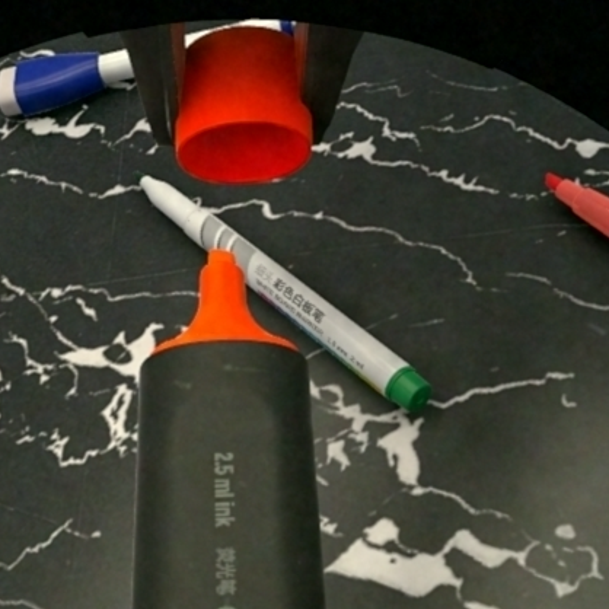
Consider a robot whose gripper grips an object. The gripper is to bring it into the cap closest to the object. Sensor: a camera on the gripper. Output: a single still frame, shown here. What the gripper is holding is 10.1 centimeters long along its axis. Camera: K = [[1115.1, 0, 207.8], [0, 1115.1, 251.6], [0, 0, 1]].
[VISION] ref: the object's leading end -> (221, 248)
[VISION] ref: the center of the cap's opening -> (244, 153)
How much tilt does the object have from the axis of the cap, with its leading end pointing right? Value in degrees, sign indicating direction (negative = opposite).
-1
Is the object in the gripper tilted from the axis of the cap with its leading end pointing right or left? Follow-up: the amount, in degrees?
Left, 1°
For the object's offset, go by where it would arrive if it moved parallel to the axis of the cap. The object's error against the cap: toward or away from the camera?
Toward
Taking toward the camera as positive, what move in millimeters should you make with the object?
-2.2 mm
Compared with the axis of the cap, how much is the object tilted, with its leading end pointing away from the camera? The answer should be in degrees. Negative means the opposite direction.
1
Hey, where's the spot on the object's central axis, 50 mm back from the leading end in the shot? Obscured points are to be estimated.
(226, 494)
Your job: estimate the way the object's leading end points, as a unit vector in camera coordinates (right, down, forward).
[0.00, -0.73, 0.68]
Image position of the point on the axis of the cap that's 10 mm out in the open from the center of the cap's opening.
(244, 189)
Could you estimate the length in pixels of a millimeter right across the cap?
5.1
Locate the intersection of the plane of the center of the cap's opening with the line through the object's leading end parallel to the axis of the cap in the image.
(221, 145)
